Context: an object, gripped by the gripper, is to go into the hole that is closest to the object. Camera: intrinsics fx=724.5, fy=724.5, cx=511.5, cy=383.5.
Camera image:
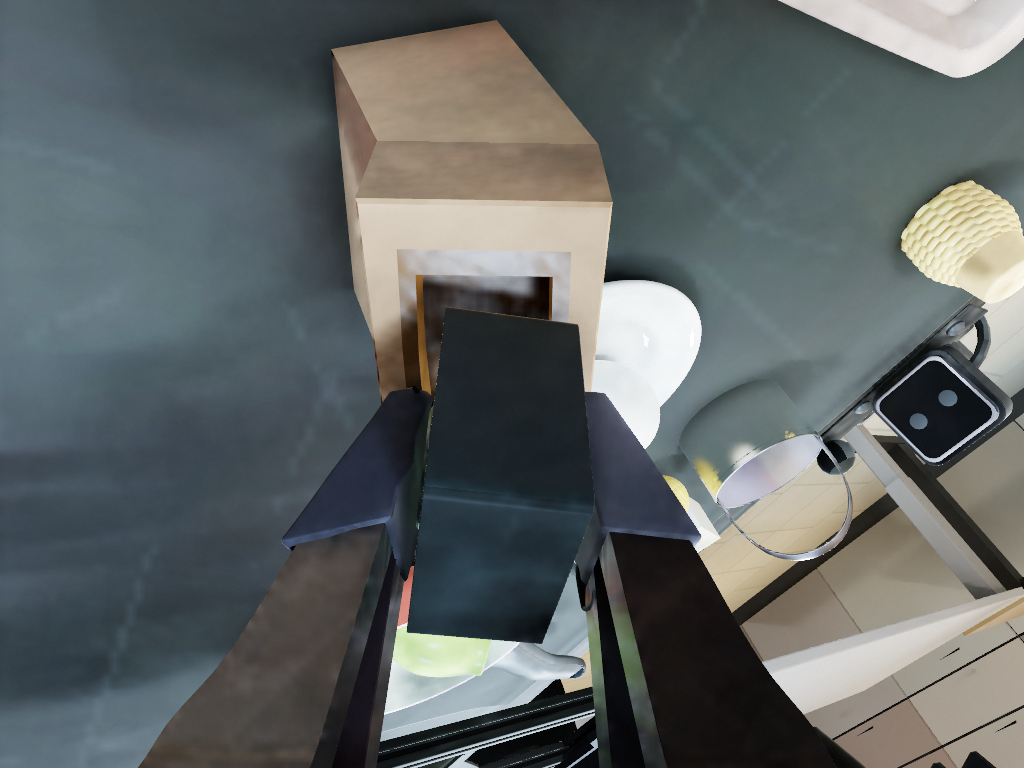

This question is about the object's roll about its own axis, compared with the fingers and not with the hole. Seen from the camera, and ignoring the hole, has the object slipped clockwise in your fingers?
Yes
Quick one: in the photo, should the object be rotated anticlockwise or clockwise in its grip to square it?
It should be rotated anticlockwise in its grip.
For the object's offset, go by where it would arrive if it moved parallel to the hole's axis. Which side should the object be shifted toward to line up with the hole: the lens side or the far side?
the lens side
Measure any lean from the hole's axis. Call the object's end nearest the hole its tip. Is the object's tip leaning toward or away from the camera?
It's leaning toward the camera.
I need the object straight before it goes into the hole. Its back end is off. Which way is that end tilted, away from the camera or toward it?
Away from the camera.
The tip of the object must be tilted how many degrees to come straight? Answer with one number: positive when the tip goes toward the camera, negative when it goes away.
-4°
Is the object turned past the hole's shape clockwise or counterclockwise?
clockwise
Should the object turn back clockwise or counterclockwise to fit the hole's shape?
counterclockwise
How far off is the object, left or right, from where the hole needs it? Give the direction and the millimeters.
2 mm right
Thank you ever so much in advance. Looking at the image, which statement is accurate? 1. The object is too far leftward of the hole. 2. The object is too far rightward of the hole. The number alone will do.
2
